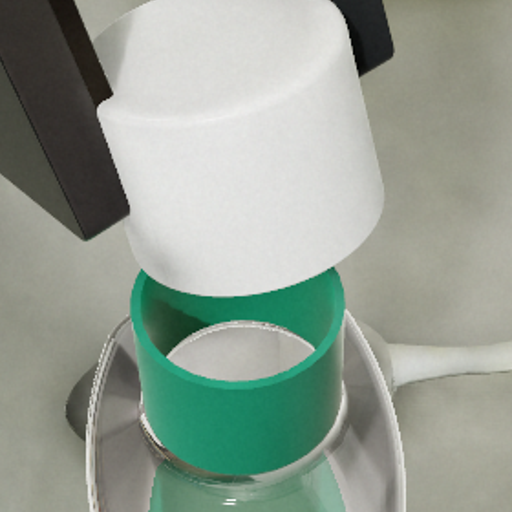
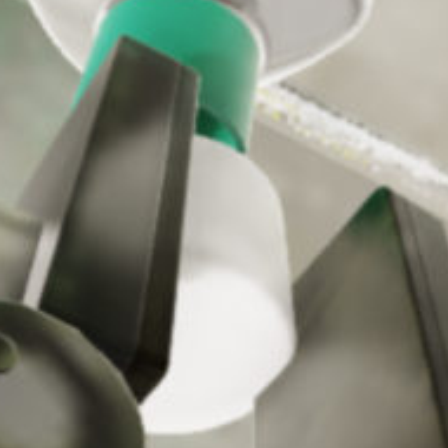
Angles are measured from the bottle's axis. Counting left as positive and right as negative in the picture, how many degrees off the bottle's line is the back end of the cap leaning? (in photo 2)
-5°
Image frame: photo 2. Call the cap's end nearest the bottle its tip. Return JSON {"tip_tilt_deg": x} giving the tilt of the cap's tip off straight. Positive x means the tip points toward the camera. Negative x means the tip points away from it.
{"tip_tilt_deg": -18}
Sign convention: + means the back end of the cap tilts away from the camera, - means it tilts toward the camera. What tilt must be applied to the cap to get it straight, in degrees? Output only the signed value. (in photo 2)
+18
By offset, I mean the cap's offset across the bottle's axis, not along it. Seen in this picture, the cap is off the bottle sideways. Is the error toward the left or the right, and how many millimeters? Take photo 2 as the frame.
Toward the right, 3.3 mm
